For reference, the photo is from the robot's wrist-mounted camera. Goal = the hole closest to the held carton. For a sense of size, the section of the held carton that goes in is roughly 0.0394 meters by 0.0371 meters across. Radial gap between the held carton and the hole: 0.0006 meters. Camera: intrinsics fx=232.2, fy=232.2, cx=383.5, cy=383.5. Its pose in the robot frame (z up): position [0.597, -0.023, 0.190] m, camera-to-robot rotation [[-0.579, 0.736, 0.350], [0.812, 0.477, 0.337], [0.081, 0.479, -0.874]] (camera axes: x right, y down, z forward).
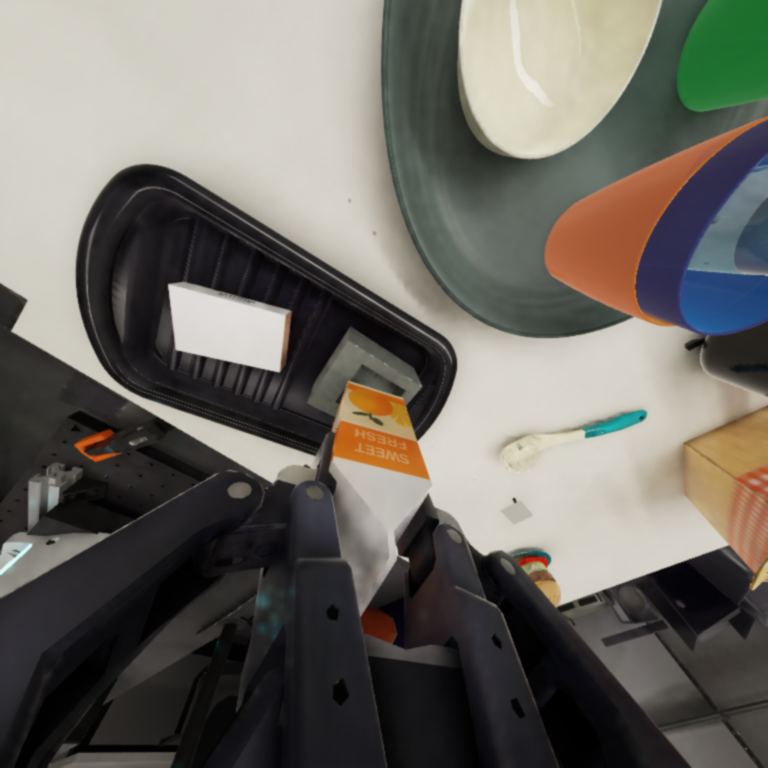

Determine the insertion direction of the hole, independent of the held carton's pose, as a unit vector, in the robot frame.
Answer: [0.00, 0.00, -1.00]
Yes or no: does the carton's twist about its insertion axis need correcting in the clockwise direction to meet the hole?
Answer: Yes
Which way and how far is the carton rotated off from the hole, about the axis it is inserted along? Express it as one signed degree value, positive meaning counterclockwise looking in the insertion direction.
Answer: +14°
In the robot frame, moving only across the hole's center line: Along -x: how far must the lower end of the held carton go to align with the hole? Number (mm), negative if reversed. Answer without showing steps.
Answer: 1.9
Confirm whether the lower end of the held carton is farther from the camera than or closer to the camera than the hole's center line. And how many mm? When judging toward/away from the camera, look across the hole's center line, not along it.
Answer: 0.3 mm farther
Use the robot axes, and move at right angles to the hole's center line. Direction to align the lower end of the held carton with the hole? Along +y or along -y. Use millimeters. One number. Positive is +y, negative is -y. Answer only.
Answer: 2.1
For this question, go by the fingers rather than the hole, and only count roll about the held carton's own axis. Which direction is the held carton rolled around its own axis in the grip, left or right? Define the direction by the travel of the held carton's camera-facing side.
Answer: Left
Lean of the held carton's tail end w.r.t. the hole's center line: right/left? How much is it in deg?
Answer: 1° left
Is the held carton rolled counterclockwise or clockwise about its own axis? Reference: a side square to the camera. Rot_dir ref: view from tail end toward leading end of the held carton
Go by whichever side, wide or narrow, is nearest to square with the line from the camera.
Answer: Clockwise
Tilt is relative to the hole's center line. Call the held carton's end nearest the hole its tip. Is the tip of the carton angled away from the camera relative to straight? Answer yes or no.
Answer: yes
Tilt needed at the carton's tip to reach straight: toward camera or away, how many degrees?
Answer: Toward, 5°
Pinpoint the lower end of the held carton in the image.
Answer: (367, 412)
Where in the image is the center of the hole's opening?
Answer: (370, 396)
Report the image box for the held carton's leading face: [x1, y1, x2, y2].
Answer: [332, 380, 403, 440]
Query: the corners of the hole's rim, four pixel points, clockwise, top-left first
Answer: (361, 364), (406, 390), (378, 424), (334, 402)
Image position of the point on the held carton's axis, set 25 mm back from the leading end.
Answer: (367, 433)
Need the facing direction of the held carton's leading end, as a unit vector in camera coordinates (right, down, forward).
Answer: [-0.07, -0.40, 0.92]
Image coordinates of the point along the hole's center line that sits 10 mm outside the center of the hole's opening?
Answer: (371, 403)
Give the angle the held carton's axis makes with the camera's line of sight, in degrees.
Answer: 30
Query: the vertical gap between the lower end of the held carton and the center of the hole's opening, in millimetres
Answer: 20.2
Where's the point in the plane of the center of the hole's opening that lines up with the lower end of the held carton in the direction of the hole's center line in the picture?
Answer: (366, 396)
